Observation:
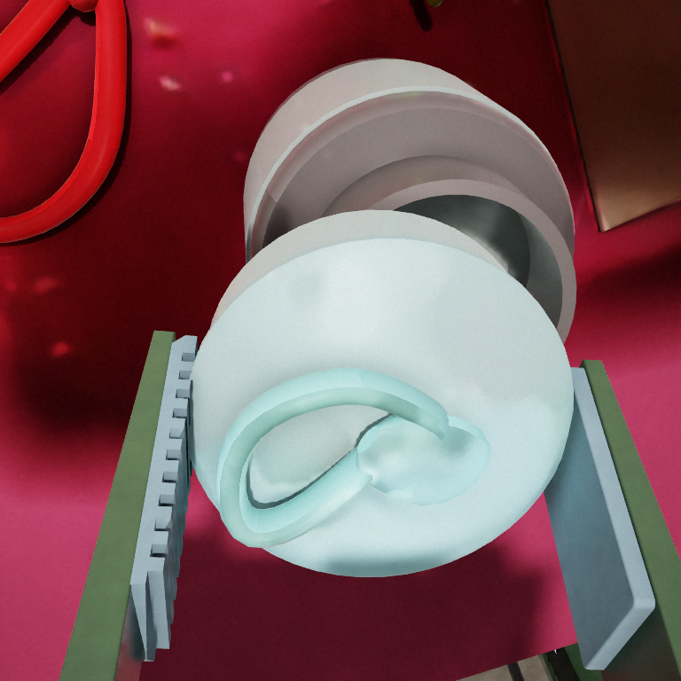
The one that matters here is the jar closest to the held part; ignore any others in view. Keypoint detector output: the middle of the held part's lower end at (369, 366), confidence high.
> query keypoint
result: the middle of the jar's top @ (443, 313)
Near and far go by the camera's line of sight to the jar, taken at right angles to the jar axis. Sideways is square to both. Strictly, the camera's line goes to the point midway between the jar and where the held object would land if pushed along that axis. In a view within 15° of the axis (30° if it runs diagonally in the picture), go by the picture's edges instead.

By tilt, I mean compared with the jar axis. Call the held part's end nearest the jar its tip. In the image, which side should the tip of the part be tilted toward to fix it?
Left

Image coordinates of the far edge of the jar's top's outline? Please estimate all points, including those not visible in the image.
(485, 418)

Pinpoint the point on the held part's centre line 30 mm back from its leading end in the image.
(385, 450)

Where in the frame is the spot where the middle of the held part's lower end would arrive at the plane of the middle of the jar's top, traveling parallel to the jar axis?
(361, 340)

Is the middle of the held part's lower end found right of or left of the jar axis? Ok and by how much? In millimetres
left, 17.9 mm

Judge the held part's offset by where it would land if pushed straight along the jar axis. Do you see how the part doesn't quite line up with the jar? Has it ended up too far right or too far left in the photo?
It's ended up too far left.

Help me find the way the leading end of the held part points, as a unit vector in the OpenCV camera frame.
[-0.05, -0.42, 0.90]
